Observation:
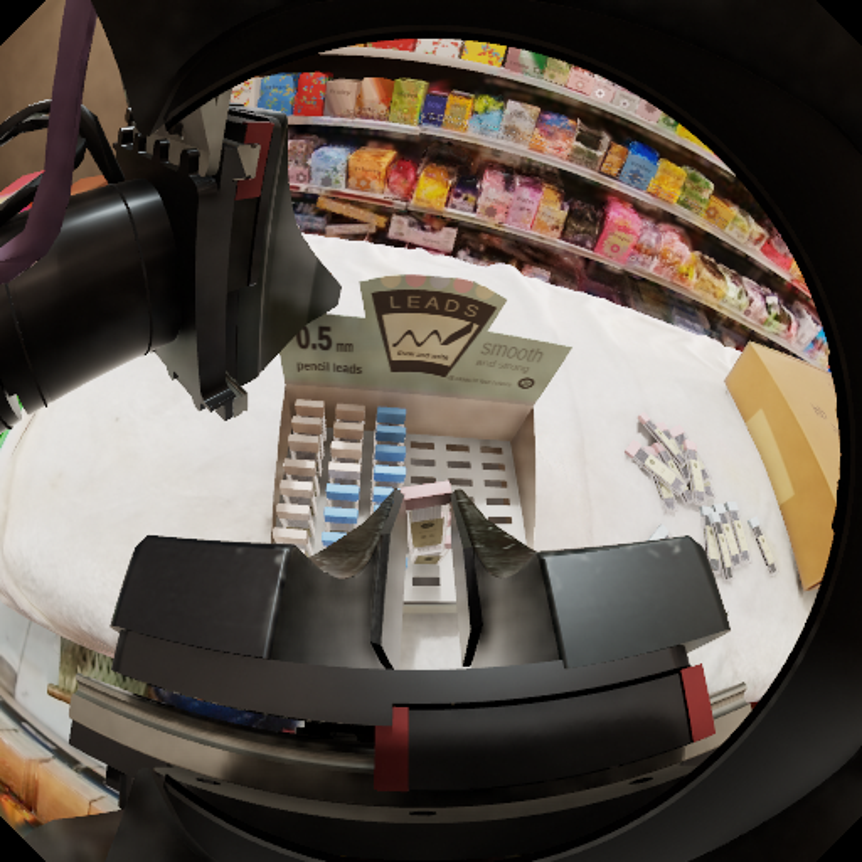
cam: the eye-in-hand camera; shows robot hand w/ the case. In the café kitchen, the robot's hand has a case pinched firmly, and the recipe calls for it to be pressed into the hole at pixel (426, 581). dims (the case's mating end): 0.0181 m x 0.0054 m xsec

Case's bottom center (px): (426, 549)
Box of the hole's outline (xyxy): [411, 576, 440, 586]
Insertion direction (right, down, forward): [-0.18, 0.56, 0.81]
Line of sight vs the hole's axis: 16.3 degrees
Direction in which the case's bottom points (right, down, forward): [-0.01, 0.56, 0.83]
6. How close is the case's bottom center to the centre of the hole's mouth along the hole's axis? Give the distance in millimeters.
Can't tell exactly at this size: probably 32 to 58 mm. A closer look would help.
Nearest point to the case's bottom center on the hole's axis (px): (439, 564)
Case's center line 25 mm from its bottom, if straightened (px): (435, 534)
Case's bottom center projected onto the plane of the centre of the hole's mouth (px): (415, 568)
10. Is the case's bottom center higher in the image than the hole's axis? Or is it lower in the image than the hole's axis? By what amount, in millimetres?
8.0 mm higher
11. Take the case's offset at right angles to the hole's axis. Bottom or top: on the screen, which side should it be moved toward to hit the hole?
bottom
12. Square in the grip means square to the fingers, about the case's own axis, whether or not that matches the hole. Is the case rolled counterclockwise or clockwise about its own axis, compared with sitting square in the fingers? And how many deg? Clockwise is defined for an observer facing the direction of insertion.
9.0 degrees counterclockwise
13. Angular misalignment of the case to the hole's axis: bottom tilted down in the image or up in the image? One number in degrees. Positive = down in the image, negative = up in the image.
-0.7
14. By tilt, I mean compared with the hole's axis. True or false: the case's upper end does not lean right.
true
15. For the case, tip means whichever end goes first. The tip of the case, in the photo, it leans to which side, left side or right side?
right
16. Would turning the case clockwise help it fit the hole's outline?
Yes.
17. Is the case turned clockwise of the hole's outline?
No.
